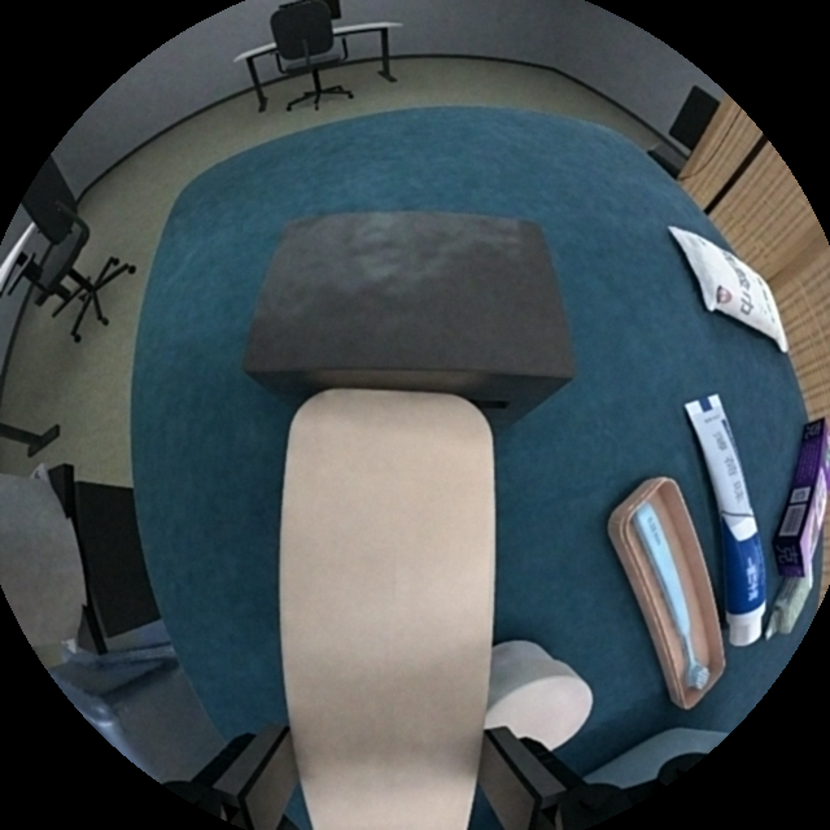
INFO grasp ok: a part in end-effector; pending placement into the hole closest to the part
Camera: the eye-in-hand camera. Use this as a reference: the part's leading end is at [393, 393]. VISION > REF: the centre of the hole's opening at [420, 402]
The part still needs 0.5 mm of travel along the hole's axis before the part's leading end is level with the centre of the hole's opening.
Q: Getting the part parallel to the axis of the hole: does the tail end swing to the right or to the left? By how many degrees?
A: 0°
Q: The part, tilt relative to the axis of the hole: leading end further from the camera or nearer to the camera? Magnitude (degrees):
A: 4° further
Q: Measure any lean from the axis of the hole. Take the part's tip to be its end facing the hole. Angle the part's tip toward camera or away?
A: toward
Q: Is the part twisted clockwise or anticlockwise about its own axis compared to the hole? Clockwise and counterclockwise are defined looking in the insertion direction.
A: clockwise
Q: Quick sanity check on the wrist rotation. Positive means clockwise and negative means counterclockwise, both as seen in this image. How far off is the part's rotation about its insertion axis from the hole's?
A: 5°
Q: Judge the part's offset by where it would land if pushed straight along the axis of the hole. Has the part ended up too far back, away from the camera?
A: No
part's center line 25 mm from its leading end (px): [389, 491]
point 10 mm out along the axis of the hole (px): [419, 437]
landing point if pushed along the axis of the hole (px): [393, 391]
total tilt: 4°
